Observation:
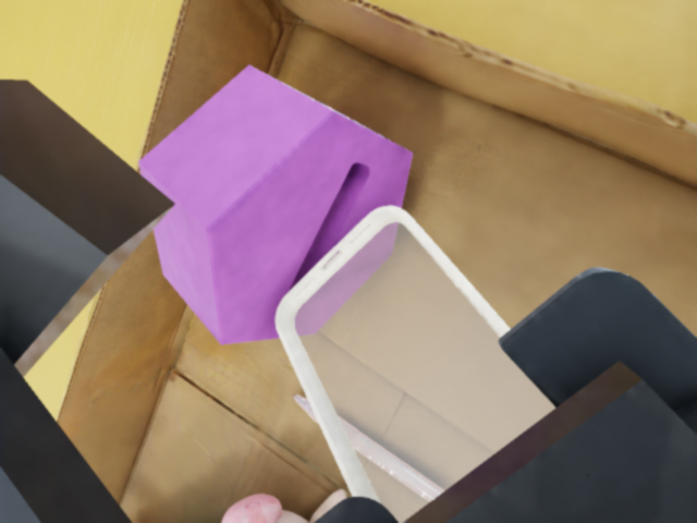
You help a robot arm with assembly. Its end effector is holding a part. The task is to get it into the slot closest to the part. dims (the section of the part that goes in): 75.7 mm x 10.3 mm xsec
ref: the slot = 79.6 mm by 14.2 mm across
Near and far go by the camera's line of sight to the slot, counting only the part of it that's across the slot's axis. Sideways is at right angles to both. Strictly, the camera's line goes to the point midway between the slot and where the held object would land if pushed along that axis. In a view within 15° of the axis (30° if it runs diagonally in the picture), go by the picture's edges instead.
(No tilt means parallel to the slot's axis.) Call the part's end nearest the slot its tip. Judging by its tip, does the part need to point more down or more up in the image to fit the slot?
down

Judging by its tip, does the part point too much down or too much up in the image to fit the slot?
up

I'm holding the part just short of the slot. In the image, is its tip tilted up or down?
Up

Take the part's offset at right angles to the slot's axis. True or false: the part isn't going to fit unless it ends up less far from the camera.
False

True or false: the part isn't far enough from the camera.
True

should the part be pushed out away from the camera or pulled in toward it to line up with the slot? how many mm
pushed out away from the camera, 2.9 mm

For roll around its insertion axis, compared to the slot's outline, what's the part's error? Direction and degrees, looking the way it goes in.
Clockwise 13°

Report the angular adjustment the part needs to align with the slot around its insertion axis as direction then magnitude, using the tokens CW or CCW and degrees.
CCW 13

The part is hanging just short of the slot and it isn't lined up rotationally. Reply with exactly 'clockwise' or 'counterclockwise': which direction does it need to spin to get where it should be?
counterclockwise

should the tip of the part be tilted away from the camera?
no

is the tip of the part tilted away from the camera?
yes

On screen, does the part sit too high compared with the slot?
No
